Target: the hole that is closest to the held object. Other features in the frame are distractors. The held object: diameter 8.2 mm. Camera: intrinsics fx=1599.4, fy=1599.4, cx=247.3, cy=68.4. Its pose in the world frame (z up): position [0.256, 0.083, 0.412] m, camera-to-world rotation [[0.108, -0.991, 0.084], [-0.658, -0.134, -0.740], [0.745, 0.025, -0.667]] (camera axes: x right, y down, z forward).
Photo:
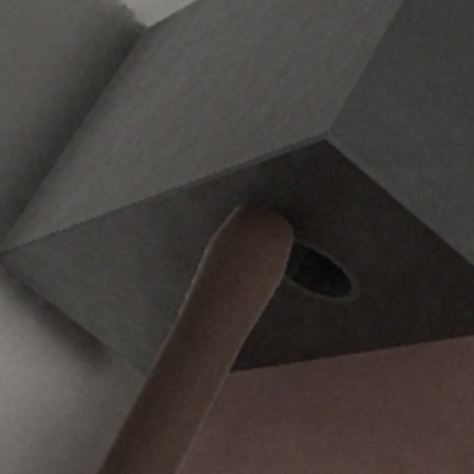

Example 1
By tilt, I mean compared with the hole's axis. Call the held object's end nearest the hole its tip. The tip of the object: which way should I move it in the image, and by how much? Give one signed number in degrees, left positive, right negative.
-2.5°

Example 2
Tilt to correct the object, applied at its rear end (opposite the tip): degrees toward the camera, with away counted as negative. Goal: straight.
-9.5°

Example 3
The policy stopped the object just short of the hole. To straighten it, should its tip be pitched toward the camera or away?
Its tip should be pitched toward the camera.

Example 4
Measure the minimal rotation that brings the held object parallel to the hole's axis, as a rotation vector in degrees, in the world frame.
[-5, -7, 5]

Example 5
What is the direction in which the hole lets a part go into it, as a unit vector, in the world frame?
[0.83, -0.56, 0.00]

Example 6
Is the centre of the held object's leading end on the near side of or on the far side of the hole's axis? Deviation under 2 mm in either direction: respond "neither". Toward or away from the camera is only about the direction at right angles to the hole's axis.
near side

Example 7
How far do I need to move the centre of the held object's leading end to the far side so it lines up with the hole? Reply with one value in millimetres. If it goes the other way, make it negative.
7

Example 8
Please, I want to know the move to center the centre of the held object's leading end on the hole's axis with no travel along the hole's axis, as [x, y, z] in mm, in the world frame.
[-5.4, -8.0, -0.4]

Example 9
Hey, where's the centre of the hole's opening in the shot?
(309, 269)

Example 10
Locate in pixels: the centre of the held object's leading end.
(263, 225)

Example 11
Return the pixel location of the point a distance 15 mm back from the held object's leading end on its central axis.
(205, 339)

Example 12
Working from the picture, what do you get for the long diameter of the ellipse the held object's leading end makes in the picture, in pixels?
69

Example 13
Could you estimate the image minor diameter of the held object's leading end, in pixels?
39

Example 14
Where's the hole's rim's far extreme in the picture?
(299, 285)

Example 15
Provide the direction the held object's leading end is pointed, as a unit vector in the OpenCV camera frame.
[0.39, -0.68, 0.63]

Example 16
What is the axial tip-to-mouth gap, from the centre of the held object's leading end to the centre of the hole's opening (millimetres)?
1

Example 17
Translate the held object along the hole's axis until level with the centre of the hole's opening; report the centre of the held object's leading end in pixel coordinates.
(269, 214)
